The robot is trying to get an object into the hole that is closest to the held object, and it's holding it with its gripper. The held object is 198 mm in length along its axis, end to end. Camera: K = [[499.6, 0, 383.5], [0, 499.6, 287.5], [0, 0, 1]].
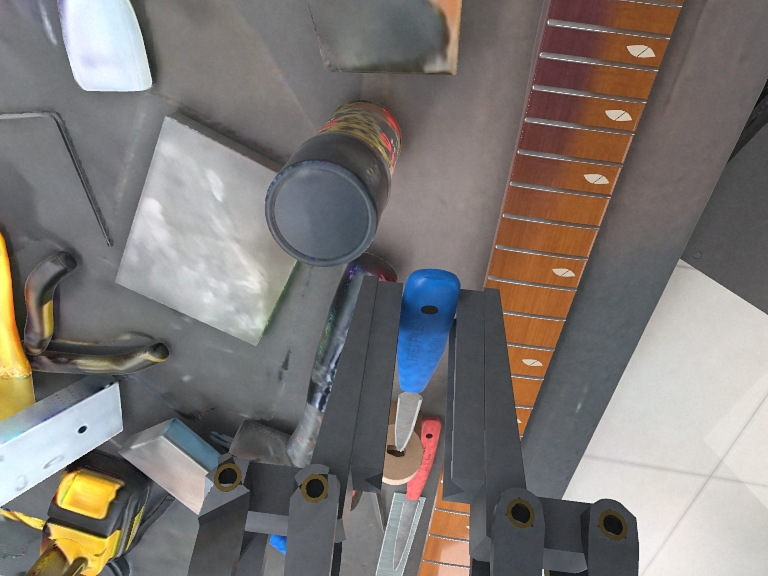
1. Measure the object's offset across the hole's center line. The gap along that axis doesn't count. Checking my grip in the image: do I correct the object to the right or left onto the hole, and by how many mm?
Left, 2 mm
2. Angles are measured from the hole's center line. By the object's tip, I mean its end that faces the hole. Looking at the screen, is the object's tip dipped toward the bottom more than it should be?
Yes
